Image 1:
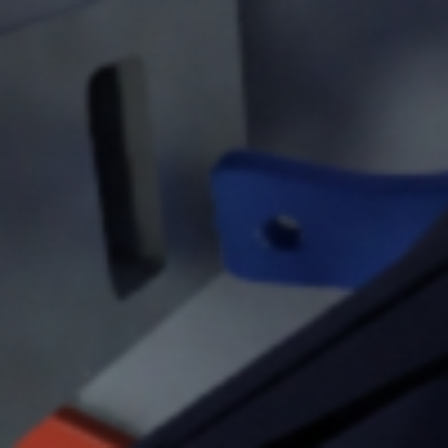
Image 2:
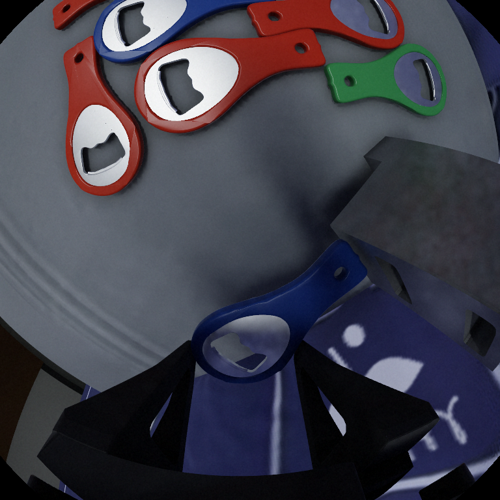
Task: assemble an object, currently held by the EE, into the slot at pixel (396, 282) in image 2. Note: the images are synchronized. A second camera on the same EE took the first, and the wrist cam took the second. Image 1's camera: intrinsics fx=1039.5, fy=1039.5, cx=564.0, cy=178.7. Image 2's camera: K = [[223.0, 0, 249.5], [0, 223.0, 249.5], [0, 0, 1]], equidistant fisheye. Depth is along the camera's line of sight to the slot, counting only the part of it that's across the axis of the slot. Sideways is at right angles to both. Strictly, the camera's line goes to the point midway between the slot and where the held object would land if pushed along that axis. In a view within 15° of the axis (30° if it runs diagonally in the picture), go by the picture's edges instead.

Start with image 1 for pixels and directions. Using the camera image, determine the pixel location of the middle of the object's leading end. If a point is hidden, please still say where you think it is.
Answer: (218, 213)
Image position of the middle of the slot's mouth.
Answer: (128, 180)
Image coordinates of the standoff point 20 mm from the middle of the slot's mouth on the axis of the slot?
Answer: (261, 202)
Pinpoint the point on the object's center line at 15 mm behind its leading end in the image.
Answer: (311, 226)
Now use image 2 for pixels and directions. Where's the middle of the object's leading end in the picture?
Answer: (356, 254)
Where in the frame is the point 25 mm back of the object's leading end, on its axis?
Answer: (315, 292)
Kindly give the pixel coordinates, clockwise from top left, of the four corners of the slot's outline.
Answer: (373, 254), (395, 266), (413, 306), (395, 294)
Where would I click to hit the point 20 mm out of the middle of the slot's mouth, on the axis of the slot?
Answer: (365, 319)
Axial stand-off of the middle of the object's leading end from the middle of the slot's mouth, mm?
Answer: 1.7 mm
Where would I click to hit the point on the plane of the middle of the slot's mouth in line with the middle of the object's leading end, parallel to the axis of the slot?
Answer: (359, 251)
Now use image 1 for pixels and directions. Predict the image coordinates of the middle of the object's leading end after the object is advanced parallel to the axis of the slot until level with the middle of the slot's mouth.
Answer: (208, 211)
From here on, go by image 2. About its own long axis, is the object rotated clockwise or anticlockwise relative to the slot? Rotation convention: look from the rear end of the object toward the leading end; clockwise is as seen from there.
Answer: anticlockwise
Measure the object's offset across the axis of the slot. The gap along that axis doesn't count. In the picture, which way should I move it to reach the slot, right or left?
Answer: right
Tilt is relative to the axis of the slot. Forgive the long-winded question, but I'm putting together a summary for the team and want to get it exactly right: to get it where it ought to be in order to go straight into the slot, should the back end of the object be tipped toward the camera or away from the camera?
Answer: Toward
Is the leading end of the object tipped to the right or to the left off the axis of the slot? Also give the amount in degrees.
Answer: right, 7 degrees
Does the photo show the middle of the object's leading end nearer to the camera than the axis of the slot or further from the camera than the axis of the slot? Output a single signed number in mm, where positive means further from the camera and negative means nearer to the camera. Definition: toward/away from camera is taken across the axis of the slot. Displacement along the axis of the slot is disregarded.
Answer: 1.2
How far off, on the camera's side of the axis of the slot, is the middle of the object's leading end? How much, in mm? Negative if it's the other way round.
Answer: -1.2
